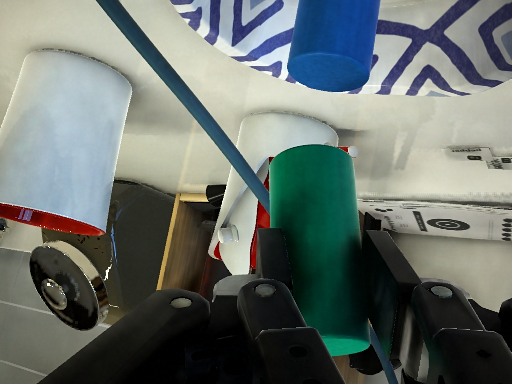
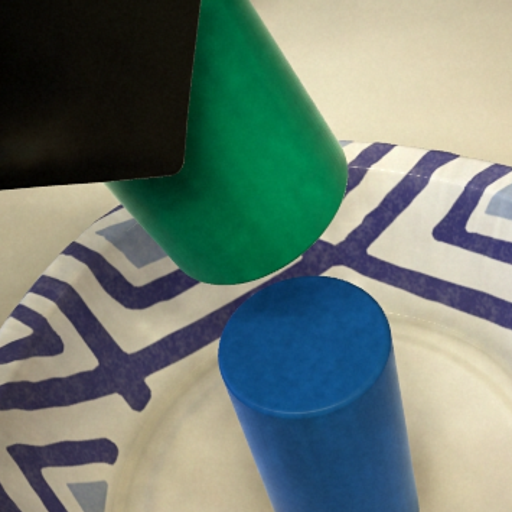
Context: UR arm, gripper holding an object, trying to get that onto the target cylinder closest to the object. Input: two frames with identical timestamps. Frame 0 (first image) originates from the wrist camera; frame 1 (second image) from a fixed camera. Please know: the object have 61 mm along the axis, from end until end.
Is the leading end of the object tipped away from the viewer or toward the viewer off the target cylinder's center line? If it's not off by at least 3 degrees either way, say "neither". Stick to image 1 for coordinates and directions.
Away
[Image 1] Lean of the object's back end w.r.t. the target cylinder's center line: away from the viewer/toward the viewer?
Toward
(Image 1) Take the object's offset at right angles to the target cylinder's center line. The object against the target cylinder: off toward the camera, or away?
toward the camera
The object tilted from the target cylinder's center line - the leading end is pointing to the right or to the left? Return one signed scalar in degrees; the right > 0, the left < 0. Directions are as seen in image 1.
-11
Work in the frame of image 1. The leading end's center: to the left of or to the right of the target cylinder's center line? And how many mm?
0 mm
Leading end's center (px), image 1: [311, 164]
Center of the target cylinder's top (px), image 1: [327, 75]
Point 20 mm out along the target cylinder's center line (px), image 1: [318, 128]
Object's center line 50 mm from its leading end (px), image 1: [319, 311]
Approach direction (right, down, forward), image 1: [0.18, -0.96, 0.23]
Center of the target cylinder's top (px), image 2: [302, 340]
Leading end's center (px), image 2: [258, 204]
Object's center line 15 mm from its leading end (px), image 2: [204, 134]
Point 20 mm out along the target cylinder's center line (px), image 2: [282, 260]
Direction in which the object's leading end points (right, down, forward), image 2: [0.46, 0.55, 0.69]
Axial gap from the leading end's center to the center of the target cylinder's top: 34 mm
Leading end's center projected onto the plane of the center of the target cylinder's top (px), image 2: [296, 348]
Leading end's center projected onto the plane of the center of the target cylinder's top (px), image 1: [326, 72]
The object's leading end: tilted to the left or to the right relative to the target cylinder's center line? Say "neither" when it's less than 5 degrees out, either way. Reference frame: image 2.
Right
